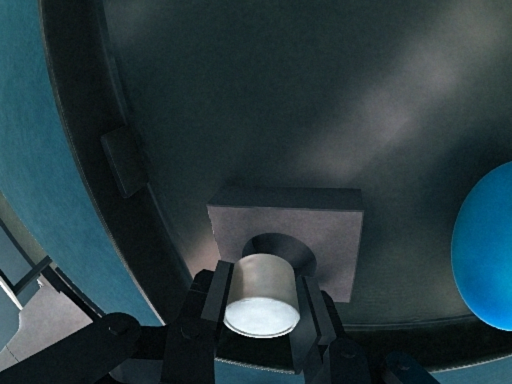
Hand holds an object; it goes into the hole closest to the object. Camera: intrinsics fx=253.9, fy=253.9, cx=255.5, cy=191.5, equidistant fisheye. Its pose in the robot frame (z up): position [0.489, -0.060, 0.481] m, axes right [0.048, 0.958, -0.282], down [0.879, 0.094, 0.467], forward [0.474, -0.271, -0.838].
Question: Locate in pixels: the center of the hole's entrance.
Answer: (278, 263)
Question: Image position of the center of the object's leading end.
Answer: (263, 275)
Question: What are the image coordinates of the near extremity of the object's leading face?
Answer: (269, 253)
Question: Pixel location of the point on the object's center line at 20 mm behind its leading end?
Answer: (261, 312)
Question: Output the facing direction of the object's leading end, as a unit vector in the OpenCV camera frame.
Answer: [0.06, -0.49, 0.87]
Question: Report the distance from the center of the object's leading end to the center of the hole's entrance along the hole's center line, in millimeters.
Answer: 5.7 mm
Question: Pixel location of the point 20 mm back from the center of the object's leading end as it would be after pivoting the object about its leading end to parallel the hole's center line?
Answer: (249, 310)
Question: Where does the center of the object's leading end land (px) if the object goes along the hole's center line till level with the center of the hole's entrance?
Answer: (266, 266)
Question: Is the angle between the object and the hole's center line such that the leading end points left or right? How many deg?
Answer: Left, 13 deg
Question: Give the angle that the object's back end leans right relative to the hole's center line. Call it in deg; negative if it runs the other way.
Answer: 13
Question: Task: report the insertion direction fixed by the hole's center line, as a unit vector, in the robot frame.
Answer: [0.00, 0.00, -1.00]
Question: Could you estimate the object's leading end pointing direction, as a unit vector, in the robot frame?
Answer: [-0.02, -0.22, -0.97]
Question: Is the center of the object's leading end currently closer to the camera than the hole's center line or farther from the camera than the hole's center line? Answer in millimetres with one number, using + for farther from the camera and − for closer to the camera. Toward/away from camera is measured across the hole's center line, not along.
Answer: 4.5
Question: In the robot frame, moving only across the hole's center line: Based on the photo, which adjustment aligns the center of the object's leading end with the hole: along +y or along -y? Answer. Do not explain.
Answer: +y
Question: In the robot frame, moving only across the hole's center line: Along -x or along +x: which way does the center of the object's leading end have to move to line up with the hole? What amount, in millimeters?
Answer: -x, 3.2 mm
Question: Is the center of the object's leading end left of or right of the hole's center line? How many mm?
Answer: Left, 4.8 mm
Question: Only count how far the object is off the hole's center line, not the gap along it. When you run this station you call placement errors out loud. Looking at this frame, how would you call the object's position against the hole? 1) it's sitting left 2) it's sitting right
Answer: 1
